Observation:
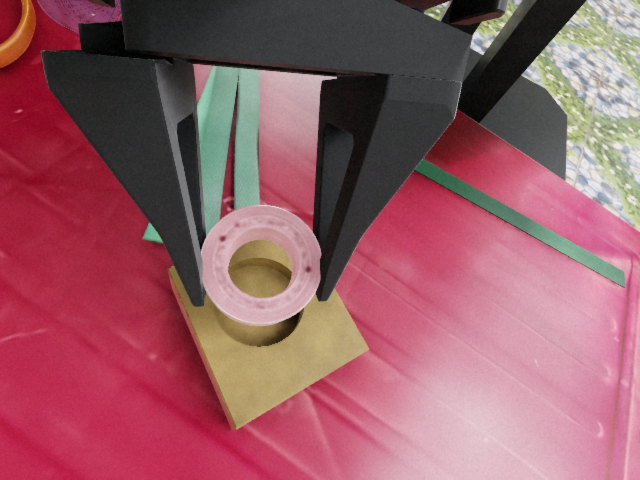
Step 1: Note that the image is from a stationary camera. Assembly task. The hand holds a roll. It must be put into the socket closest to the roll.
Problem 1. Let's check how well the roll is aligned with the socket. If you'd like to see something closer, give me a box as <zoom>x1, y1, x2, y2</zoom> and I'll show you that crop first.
<zoom>130, 180, 340, 390</zoom>
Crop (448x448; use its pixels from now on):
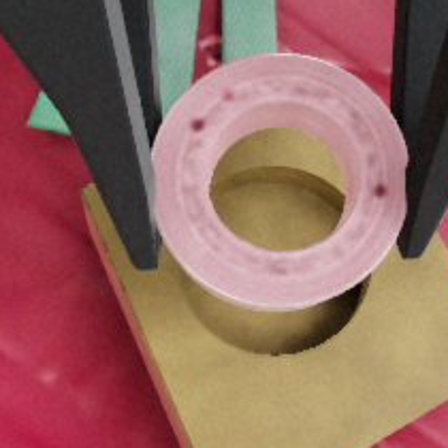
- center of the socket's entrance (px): (276, 255)
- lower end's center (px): (278, 193)
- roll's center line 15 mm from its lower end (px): (283, 176)
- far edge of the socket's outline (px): (305, 171)
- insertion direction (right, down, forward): [-0.26, 0.45, 0.85]
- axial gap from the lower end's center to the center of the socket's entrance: 33.5 mm
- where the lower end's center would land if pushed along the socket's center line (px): (259, 252)
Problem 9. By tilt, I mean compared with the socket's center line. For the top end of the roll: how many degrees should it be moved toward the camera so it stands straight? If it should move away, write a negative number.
-13°
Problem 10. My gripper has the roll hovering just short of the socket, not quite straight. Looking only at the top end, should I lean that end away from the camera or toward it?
Away from the camera.
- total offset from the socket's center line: 3.7 mm
